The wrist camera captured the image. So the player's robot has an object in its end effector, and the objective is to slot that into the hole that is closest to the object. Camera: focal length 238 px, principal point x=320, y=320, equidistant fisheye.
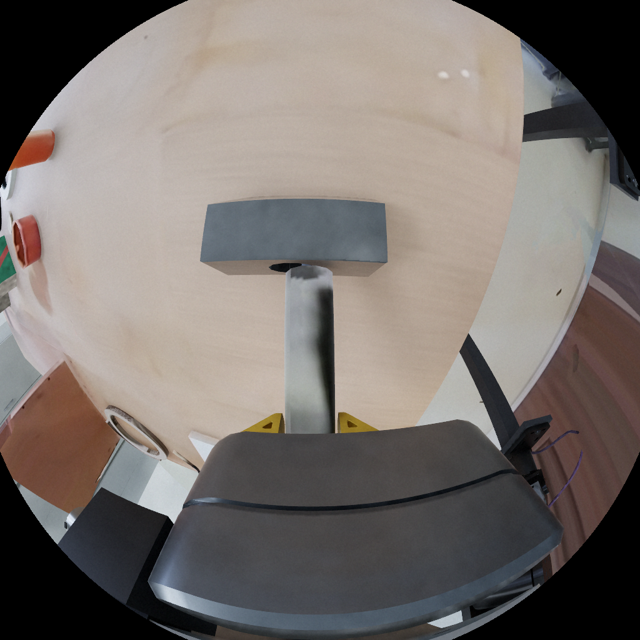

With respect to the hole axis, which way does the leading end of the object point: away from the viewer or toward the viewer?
Away
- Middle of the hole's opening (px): x=293, y=268
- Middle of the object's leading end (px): x=309, y=274
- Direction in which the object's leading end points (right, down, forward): [0.00, -0.98, 0.18]
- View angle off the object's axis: 68 degrees
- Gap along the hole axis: 4.1 mm
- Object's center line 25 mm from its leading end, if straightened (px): x=308, y=318
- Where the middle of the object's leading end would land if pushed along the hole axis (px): x=309, y=267
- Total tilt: 11 degrees
